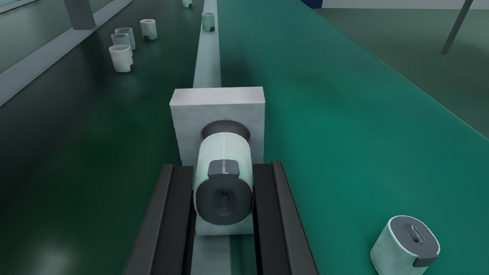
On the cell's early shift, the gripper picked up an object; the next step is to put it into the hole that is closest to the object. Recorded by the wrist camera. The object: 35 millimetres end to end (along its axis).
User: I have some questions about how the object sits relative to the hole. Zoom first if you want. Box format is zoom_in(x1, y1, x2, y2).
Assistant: zoom_in(140, 80, 290, 230)
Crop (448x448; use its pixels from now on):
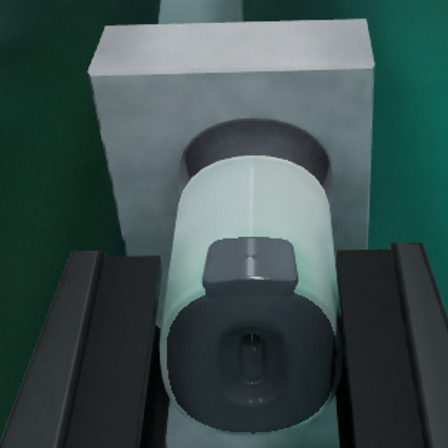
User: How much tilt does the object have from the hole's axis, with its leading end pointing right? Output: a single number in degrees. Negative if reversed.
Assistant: -1
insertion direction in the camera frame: [-0.03, -0.60, 0.80]
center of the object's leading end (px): (254, 228)
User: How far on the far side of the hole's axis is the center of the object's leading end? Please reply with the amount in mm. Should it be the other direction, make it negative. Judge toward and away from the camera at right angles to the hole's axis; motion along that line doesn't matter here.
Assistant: +4
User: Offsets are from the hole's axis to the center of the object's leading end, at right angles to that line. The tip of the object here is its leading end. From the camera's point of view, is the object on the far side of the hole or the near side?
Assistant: The far side
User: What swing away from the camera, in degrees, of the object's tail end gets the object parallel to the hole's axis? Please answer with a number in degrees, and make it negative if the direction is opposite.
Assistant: +8
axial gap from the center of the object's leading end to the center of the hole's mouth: 7 mm
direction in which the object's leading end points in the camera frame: [-0.05, -0.48, 0.88]
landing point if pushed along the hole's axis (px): (255, 205)
